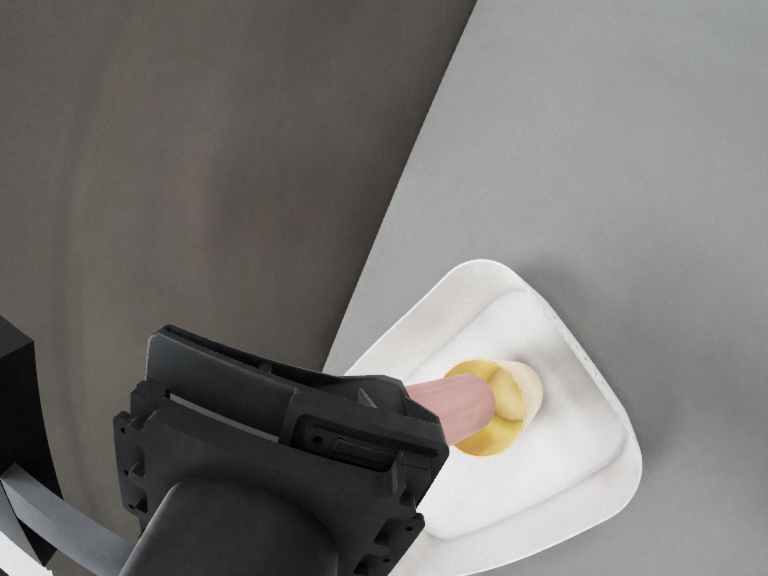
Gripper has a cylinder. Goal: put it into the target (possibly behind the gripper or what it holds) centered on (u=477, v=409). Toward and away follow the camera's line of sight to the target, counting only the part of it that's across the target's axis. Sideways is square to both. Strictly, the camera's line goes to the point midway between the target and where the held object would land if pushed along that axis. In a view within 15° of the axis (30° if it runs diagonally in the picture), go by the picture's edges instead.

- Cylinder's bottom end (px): (468, 402)
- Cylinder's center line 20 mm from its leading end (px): (454, 408)
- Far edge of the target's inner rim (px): (438, 423)
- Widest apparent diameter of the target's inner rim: 97 px
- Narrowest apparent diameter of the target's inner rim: 87 px
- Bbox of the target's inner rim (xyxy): [435, 360, 523, 456]
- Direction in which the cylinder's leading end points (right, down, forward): [0.66, 0.09, 0.75]
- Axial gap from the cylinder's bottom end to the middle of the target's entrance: 0.4 cm
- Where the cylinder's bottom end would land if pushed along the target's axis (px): (470, 401)
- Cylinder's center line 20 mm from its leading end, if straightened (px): (454, 408)
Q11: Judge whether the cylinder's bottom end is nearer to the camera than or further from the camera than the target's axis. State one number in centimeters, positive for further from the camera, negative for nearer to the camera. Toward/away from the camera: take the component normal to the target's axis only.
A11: +0.3
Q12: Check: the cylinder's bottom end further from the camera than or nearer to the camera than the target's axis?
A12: Further
